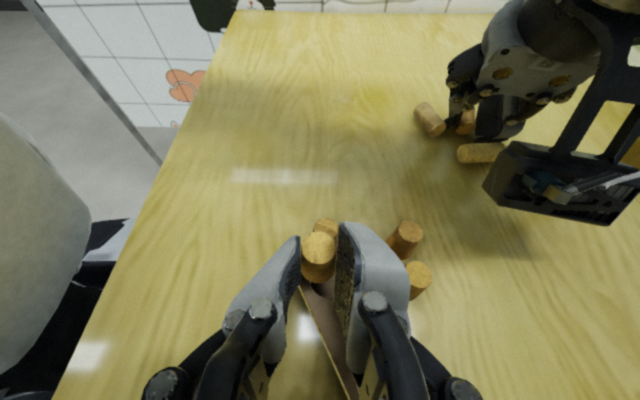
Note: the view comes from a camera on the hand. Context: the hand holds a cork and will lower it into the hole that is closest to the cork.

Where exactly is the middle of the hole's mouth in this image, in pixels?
(328, 278)
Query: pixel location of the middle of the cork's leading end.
(318, 264)
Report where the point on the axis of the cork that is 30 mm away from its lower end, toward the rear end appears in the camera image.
(318, 247)
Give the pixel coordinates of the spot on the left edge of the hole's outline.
(309, 276)
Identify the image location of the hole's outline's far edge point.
(329, 260)
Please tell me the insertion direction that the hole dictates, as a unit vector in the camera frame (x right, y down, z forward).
[-0.01, 0.54, 0.84]
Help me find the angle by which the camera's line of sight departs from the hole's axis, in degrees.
15°
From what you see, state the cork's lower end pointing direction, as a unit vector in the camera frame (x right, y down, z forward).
[-0.02, 0.53, 0.85]
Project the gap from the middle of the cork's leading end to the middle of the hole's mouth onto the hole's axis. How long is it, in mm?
Hard to tell from nearly end-on: probably 8 to 25 mm. A side view would settle it.
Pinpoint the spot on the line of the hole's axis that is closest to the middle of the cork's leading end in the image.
(328, 273)
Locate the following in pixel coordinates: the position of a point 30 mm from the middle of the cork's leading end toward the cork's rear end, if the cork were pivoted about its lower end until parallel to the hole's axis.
(318, 246)
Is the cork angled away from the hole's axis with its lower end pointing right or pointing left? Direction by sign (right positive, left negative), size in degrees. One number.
-1
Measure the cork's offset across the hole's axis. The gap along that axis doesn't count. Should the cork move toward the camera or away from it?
toward
